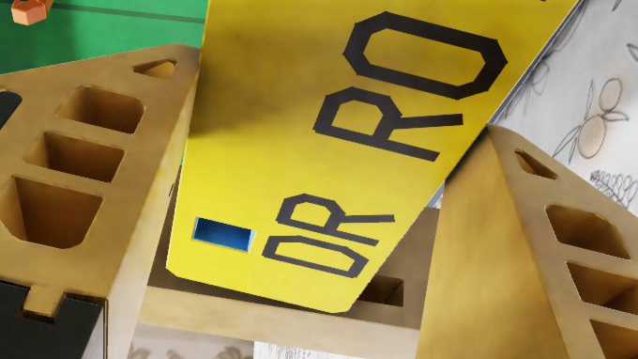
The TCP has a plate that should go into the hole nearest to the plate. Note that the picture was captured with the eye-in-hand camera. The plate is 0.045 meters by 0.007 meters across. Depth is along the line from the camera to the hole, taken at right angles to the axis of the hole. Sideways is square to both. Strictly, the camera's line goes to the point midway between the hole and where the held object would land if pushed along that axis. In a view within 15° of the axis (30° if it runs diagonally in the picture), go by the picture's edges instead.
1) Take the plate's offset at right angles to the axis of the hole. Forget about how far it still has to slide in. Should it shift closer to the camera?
No
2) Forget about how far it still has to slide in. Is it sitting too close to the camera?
Yes
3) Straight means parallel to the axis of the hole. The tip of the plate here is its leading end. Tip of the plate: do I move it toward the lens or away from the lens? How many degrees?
Away from the lens, 5°
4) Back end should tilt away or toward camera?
toward
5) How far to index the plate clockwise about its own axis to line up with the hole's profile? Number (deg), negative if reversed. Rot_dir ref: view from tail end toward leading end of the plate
-4
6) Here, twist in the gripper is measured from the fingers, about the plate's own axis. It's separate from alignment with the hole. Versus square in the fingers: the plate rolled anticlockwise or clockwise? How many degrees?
0 deg
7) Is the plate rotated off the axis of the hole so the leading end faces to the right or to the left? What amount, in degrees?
Left, 1 deg
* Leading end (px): (257, 282)
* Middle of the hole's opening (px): (317, 279)
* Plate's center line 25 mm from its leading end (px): (278, 232)
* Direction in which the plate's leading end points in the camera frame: [-0.15, 0.45, 0.88]
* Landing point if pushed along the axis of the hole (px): (252, 295)
